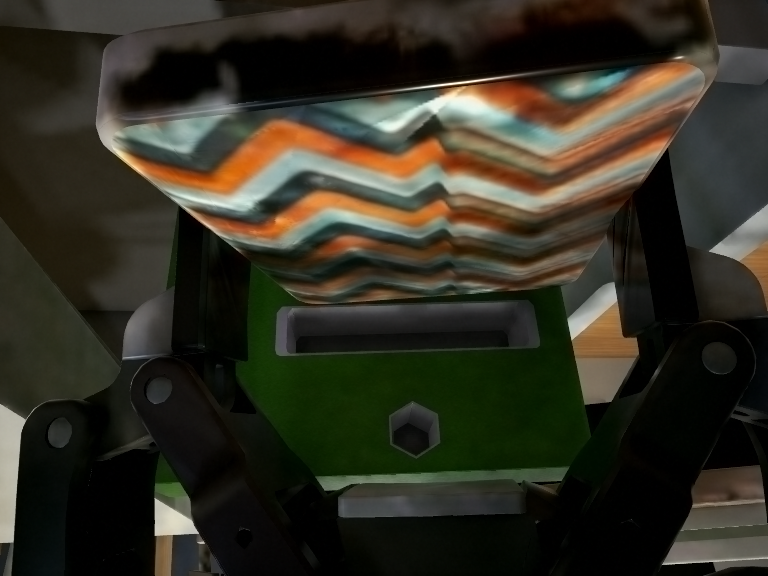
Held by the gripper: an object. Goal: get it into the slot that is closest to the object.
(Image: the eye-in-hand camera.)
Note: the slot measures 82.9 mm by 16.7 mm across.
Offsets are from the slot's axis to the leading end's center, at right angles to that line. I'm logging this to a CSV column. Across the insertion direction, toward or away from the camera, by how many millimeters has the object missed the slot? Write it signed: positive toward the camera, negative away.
-5.4

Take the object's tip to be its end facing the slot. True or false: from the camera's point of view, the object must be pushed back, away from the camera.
False

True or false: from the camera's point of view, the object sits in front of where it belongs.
False

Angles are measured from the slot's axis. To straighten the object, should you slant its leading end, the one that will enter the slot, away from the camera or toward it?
toward

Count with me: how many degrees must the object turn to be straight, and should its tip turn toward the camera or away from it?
14 degrees, toward the camera.

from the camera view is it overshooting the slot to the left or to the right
to the right

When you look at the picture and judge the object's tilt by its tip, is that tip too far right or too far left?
The tip is too far right.

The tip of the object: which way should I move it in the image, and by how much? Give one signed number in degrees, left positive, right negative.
7°
